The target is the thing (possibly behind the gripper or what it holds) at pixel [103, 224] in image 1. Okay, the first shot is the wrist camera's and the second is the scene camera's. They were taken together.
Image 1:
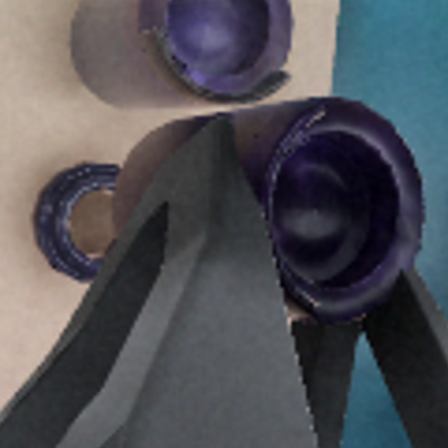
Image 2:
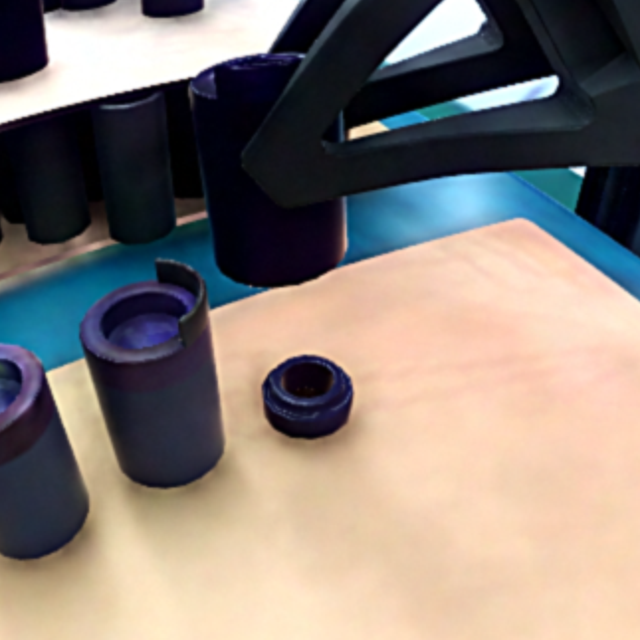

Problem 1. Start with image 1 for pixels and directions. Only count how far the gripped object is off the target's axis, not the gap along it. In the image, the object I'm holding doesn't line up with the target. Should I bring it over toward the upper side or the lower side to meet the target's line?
lower
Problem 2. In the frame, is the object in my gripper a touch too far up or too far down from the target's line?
up
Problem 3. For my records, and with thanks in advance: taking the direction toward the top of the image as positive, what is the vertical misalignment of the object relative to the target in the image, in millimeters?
+6 mm
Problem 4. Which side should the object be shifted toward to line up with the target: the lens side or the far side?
the lens side
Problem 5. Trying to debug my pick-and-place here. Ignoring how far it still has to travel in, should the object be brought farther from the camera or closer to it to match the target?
Closer
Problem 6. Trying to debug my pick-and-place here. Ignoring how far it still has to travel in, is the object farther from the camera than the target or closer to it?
Farther
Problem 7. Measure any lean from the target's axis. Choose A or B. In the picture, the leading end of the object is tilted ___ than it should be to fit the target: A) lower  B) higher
A
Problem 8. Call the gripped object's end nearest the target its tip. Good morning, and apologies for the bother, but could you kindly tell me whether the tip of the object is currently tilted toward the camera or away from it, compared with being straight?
Toward
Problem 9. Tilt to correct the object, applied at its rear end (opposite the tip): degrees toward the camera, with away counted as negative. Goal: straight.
2°
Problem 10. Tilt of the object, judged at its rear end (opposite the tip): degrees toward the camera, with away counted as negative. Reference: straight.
-2°
